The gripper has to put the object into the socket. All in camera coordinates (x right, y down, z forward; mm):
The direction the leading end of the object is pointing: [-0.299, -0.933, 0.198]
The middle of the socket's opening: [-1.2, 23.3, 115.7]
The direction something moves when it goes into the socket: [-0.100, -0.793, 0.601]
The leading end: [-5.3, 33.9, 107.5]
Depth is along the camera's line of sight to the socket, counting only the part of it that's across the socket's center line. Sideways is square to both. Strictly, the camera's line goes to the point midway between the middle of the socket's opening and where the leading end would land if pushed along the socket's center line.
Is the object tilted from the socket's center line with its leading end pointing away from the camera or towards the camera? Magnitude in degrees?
24.7° towards

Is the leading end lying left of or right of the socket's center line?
left

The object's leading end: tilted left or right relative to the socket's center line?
left
